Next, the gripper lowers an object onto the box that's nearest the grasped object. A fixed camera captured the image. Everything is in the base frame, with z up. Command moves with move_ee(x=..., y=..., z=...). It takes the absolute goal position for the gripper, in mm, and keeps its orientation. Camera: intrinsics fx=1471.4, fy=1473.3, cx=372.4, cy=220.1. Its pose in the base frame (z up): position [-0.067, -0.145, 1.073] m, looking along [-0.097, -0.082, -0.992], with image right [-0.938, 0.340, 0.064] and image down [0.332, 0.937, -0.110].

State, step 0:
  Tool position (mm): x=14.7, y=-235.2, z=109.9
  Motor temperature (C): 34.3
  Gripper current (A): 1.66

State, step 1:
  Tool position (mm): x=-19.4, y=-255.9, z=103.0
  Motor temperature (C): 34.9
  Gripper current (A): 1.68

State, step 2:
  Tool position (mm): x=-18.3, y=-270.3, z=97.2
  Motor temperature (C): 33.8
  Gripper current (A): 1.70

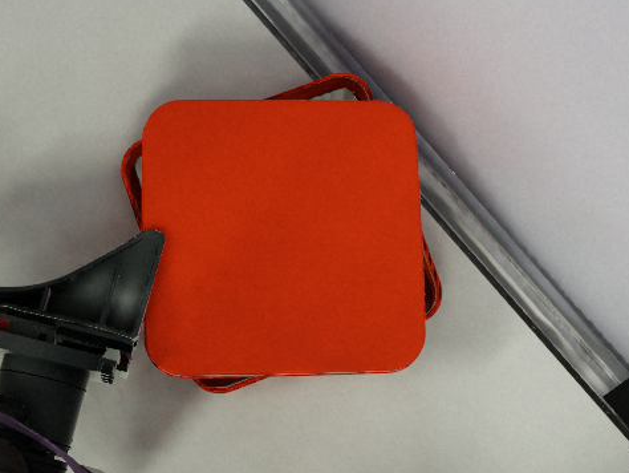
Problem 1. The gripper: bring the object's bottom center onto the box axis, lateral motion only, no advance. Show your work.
Now at x=-18.3, y=-270.3, z=97.2
Move by x=-1.6, y=-7.5, z=0.0
x: -18.3 - 1.6 = -19.9
y: -270.3 - 7.5 = -277.8
z: 97.2 + 0.0 = 97.2
Answer: move_ee(x=-19.9, y=-277.8, z=97.2)
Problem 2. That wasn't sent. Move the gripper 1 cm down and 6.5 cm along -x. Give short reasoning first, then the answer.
Now at x=-18.3, y=-270.3, z=97.2
Move by x=-65.0, y=0.0, z=-10.0
x: -18.3 - 65.0 = -83.3
y: -270.3 + 0.0 = -270.3
z: 97.2 - 10.0 = 87.2
Answer: move_ee(x=-83.3, y=-270.3, z=87.2)
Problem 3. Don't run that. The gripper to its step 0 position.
move_ee(x=14.7, y=-235.2, z=109.9)
